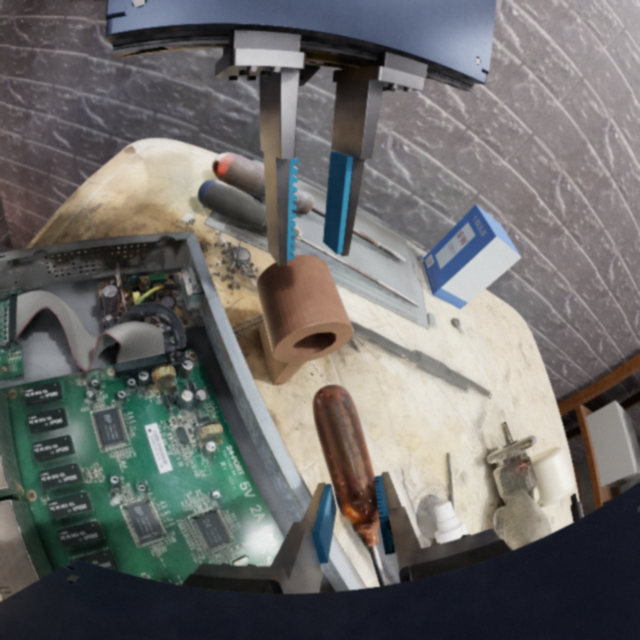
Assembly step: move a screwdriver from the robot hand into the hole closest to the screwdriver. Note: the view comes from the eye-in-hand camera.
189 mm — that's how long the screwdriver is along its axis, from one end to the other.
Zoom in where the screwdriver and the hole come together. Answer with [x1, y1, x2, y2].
[180, 260, 480, 560]
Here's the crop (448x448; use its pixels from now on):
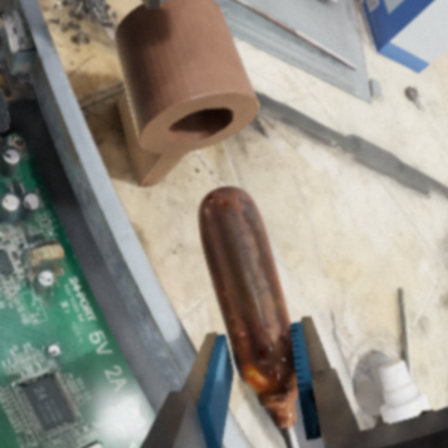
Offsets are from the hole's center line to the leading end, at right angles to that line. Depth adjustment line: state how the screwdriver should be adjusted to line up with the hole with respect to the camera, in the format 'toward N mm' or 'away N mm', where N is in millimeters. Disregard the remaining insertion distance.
toward 5.2 mm
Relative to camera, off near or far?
Far
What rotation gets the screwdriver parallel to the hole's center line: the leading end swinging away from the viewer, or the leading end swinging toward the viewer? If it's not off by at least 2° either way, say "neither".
toward
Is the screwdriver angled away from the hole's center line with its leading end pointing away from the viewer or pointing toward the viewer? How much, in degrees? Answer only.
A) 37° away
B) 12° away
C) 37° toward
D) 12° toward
B
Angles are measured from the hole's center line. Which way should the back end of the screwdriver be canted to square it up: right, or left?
It should be canted right.
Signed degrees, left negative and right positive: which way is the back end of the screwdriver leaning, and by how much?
-3°
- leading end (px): [220, 192]
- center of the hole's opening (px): [200, 126]
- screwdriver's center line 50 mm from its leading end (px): [254, 313]
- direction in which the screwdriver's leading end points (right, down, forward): [-0.22, -0.74, 0.64]
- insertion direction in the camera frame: [-0.29, -0.84, 0.46]
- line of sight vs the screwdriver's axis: 63°
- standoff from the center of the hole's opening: 27.2 mm
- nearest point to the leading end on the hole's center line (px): [220, 188]
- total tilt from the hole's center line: 12°
